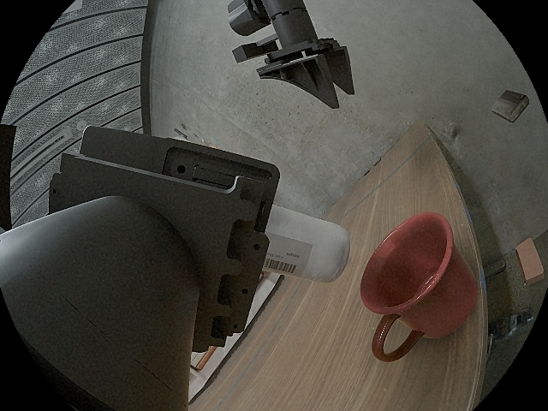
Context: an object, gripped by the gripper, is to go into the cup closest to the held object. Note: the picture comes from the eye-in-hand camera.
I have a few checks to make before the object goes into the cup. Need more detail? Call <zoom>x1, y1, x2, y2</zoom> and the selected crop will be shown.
<zoom>230, 140, 500, 410</zoom>
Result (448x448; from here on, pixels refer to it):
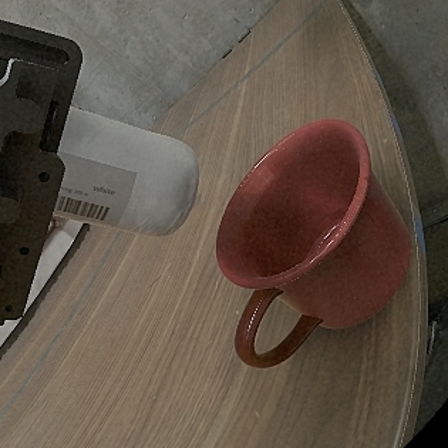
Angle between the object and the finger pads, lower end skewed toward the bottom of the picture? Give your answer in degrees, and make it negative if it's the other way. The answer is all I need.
1
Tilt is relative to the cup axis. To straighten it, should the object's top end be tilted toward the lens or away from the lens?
Away from the lens, 5 degrees.
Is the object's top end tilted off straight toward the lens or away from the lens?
Toward the lens, 5 degrees.
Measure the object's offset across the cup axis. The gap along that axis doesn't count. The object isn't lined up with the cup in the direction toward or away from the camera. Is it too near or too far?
Too far
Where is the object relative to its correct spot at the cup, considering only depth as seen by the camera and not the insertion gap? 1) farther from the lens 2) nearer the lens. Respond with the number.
1
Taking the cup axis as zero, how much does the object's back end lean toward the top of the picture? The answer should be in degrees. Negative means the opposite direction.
-22
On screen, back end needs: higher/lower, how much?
Higher, 22°
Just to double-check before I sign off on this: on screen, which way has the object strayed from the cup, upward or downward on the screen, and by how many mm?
Downward, 31.0 mm
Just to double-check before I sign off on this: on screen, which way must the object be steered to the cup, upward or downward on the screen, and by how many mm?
Upward, 31.0 mm
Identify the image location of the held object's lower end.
(181, 192)
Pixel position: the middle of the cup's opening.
(283, 195)
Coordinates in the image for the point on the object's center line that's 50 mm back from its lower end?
(85, 167)
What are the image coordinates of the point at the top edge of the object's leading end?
(196, 153)
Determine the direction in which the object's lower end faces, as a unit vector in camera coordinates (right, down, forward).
[0.96, 0.28, 0.00]
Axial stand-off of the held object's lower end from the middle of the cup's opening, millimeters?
36.2 mm
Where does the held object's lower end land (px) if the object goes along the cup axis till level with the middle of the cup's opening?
(229, 230)
